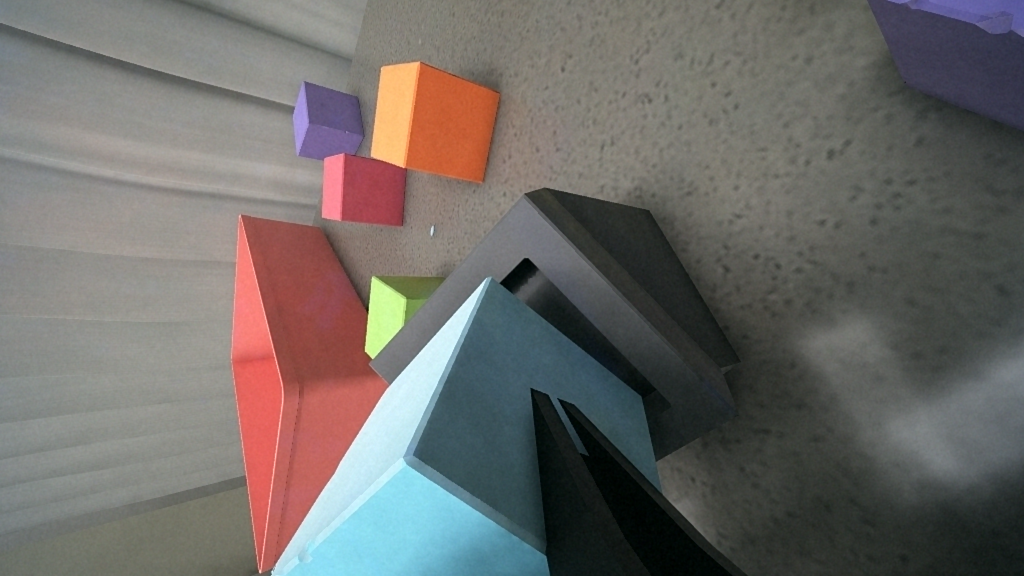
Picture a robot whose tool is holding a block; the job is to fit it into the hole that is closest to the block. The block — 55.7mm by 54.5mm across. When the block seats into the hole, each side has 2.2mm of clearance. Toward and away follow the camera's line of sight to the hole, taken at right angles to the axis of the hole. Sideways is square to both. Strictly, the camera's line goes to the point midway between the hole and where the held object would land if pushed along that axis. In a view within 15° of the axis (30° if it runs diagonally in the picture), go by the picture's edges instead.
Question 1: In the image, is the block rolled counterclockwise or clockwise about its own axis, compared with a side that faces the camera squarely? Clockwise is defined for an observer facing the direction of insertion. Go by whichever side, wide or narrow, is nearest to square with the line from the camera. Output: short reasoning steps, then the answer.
Across its leading end, its midline runs from (432, 337) to (576, 443)
Square to the camera, that would run from (417, 371) to (599, 414)
So it's rolled about 29° clockwise
=> clockwise

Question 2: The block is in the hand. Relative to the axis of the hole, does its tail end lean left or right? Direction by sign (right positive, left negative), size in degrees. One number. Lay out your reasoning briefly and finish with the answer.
Leading end at (507, 393)
30 mm back along its center line: (488, 479)
If it were straight, that would be at (468, 462)
The difference has a component of 25.0 px right
At about 4.38 px/mm, that's 25.0 / 4.38 = 5.7 mm
Its tail end leans asin(5.7 / 30) = 11° that way, so its leading end points left
=> 11

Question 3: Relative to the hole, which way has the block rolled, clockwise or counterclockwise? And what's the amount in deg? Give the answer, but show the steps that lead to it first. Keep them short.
Across its leading end, its midline runs from (432, 337) to (576, 443)
Matched to the hole, that would run from (434, 335) to (573, 445)
So it's rolled about 2° counterclockwise
=> counterclockwise, 2°

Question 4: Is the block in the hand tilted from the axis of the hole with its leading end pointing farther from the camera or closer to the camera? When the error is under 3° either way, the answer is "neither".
closer

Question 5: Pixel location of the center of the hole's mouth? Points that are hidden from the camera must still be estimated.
(530, 386)

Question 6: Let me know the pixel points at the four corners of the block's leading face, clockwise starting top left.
(489, 273), (643, 396), (520, 483), (385, 390)

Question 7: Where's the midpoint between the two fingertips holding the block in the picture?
(476, 438)

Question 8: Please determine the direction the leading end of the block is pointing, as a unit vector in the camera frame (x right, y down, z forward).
[0.14, -0.44, 0.89]

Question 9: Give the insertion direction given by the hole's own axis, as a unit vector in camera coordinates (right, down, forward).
[0.29, -0.29, 0.91]

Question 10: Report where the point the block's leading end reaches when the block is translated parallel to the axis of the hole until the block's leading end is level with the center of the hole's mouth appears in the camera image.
(515, 379)

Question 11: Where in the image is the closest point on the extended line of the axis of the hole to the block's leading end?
(523, 400)
